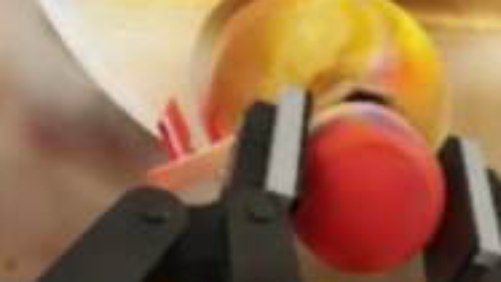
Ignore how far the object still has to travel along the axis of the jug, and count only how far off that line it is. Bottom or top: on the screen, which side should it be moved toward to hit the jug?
top
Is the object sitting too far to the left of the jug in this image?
Yes
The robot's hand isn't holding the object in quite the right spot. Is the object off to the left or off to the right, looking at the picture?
It's off to the left.
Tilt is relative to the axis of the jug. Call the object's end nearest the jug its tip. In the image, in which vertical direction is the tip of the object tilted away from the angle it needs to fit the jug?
Up
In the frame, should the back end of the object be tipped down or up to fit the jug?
up
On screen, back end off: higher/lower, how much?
Lower, 7°
